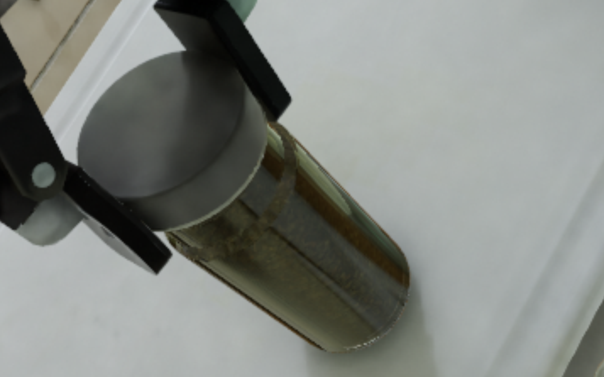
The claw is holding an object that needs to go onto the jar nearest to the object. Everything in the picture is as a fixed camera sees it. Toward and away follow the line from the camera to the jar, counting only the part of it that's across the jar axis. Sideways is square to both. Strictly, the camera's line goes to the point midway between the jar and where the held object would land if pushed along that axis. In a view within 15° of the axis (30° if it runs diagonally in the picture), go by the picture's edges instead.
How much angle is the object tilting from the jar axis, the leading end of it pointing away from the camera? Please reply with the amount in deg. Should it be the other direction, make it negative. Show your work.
If it were straight, the object would be seen about 51° from end-on
It's seen about 46° from end-on
Its tail end leans 51 - 46 = 5° closer to the camera, so its leading end points farther from the camera
Answer: 5
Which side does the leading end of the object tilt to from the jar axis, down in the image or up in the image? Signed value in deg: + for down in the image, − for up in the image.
8
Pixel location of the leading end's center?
(183, 154)
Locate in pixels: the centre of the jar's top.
(198, 162)
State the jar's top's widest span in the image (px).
154 px
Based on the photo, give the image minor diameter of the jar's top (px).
101 px
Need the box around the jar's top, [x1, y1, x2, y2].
[138, 96, 264, 231]
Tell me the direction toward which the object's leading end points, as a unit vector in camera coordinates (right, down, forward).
[0.33, 0.49, 0.81]
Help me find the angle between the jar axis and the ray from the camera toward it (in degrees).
50°
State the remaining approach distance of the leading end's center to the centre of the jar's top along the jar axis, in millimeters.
5.6 mm
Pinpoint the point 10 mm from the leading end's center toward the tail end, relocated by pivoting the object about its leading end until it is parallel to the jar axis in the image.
(158, 133)
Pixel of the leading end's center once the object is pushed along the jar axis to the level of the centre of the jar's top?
(197, 165)
